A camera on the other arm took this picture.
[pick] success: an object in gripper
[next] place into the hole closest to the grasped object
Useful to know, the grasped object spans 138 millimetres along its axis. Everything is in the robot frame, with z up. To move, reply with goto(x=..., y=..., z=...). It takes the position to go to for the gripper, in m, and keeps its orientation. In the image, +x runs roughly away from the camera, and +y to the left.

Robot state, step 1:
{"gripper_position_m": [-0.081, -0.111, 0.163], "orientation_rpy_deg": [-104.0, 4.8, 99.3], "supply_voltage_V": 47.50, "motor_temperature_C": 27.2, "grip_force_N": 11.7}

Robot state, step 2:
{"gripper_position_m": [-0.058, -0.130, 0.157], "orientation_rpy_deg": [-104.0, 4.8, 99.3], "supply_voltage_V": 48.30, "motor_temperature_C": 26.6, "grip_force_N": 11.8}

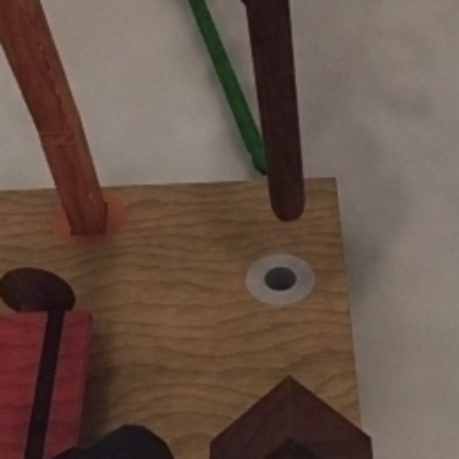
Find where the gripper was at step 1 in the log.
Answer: [-0.081, -0.111, 0.163]

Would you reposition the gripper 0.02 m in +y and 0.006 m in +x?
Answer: goto(x=-0.052, y=-0.110, z=0.157)
